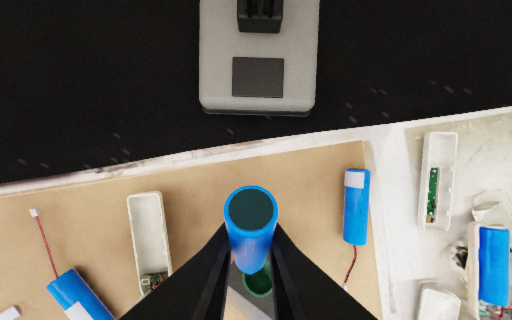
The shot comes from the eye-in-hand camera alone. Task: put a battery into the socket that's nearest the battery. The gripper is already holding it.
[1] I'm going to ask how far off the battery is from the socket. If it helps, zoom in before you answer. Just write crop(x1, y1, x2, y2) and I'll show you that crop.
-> crop(160, 130, 340, 310)
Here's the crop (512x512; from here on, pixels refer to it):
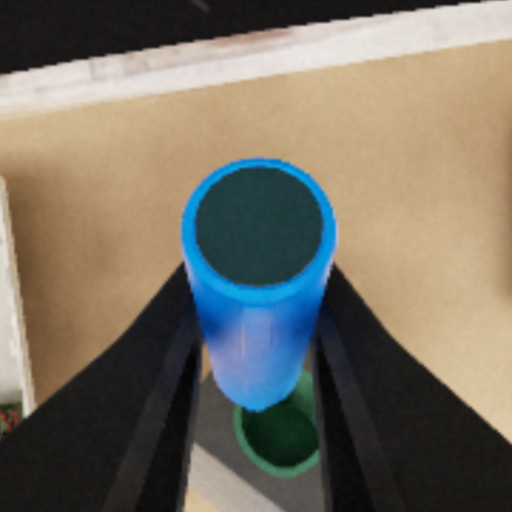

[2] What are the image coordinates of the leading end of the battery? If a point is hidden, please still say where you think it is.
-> (257, 358)

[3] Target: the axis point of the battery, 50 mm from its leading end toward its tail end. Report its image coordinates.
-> (258, 285)

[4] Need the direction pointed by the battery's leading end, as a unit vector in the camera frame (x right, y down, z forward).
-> [-0.03, 0.64, 0.76]

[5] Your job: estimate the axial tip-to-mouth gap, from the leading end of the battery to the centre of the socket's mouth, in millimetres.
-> 26.7 mm

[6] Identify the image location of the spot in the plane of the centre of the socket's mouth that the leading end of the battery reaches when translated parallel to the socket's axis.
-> (256, 407)

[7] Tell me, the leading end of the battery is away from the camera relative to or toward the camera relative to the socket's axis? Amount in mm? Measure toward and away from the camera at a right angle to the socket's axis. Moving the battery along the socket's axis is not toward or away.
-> Away, 1.9 mm

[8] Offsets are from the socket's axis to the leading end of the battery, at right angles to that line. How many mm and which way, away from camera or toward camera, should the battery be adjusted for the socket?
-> 1.9 mm toward the camera.

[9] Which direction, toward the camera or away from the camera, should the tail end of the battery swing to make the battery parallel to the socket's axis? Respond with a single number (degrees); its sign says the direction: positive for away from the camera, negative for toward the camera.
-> 13
